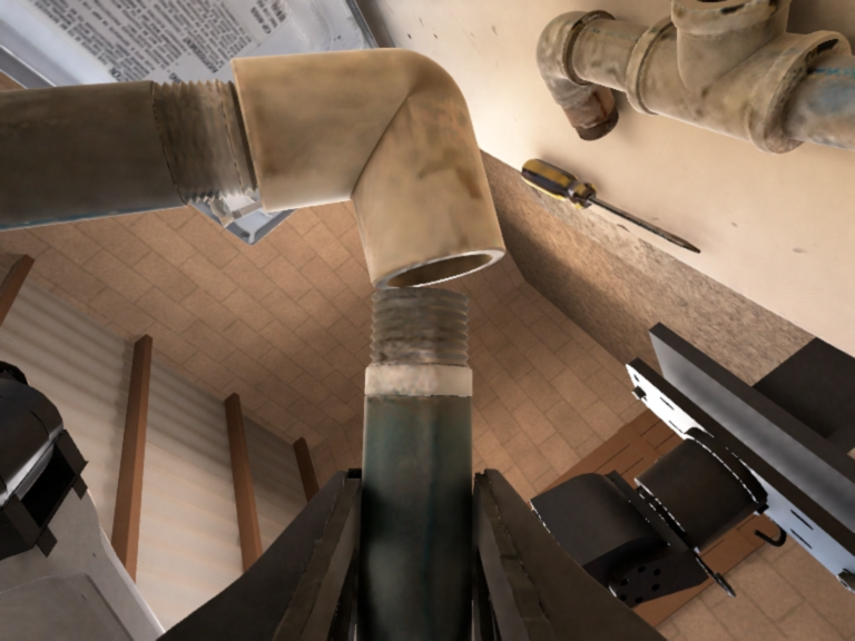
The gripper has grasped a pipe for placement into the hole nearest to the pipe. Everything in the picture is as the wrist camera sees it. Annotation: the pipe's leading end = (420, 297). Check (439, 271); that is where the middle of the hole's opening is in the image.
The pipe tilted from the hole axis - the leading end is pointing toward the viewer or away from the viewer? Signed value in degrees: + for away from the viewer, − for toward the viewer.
6
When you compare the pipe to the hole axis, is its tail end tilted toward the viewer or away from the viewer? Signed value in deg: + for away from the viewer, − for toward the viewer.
-6
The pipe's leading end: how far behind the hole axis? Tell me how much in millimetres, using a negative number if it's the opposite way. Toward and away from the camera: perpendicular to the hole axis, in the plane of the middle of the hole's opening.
2.5
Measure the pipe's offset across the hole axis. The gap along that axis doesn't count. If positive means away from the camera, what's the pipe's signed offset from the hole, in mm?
+2.5 mm
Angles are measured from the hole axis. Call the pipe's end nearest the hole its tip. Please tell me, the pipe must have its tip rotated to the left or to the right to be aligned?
To the left.
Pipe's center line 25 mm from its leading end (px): (418, 422)
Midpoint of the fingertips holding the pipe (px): (417, 495)
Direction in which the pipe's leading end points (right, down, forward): [0.02, -0.99, 0.17]
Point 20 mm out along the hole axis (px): (464, 368)
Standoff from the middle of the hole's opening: 3.9 mm
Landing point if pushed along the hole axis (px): (415, 279)
